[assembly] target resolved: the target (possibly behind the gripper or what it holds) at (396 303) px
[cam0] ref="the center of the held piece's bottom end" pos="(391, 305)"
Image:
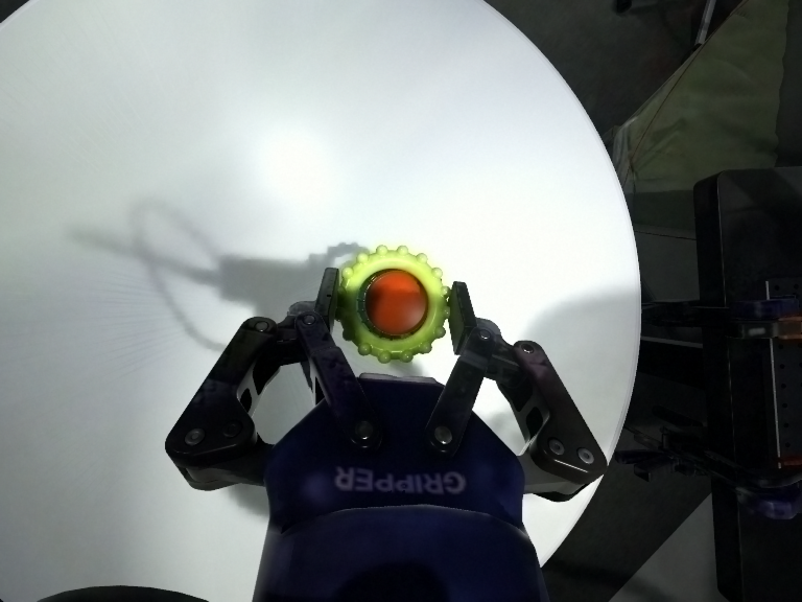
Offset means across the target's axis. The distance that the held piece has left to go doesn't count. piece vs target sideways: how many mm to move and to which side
3.1 mm, right
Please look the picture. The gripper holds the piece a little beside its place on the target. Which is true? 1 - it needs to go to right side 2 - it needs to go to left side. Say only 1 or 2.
1
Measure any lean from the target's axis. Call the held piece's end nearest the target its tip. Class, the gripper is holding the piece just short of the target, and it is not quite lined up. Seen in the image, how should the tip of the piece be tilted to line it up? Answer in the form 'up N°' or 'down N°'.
up 8.2°
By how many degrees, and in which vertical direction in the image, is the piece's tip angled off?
8.2° down
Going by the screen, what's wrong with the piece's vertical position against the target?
It's low
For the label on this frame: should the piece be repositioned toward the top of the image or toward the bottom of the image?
Top
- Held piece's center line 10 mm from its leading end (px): (393, 303)
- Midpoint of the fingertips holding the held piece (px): (394, 280)
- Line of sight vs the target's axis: 0.3 degrees
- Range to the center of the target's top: 20.5 cm
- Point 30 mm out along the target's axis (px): (397, 303)
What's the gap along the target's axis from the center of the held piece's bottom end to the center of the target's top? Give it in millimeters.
Can't tell exactly when looking along the axis: probably 0 to 19 mm. A look from the side would help.
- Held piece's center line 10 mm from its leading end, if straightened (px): (391, 305)
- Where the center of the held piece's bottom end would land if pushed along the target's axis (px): (391, 305)
